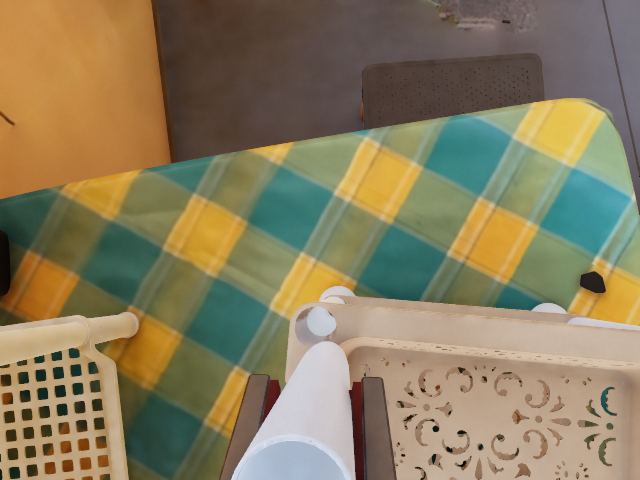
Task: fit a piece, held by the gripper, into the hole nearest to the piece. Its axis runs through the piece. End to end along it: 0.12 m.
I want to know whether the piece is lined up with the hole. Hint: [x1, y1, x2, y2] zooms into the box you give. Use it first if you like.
[210, 260, 400, 450]
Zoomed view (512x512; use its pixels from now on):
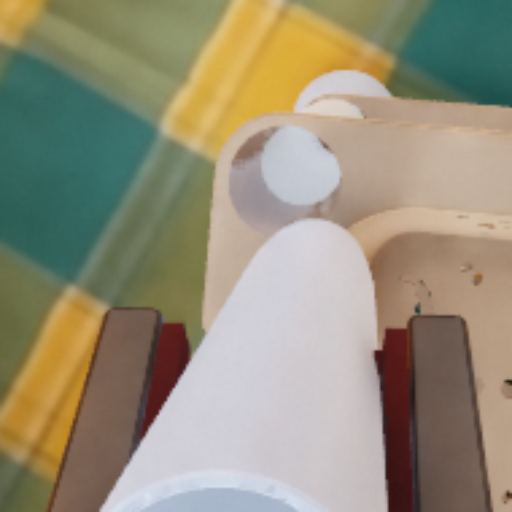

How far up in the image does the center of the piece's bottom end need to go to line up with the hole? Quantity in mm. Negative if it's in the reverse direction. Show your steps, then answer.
Leading end at [313, 272], hole at [284, 182]
Gap along the axis ≈ 2.9 mm
Pushed straight in, it lands at [314, 269]
Its miss has a component of 86.5 px down in the image
Scale that way ≈ 7.09 px/mm
Offset = 86.5 / 7.09 = 12.2 mm
Answer: 12.2

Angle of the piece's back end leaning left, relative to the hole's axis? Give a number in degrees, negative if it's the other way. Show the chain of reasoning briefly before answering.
Leading end at [313, 272]
50 mm back along its center line: [294, 351]
If it were straight, that would be at [283, 350]
The difference has a component of 11.3 px right
At about 9.64 px/mm, that's 11.3 / 9.64 = 1.2 mm
Its back end leans asin(1.2 / 50) = 1° that way, so its leading end points left
Answer: -1

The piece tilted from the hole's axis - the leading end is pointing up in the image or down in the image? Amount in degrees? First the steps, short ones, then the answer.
Leading end at [313, 272]
50 mm back along its center line: [294, 351]
If it were straight, that would be at [283, 350]
The difference has a component of 0.8 px down in the image
At about 9.88 px/mm, that's 0.8 / 9.88 = 0.1 mm
Its back end leans asin(0.1 / 50) = 0° that way
Answer: 0°

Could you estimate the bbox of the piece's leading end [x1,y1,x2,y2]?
[259, 218, 367, 328]

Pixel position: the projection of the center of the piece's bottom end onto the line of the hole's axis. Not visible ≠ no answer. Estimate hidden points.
[282, 184]
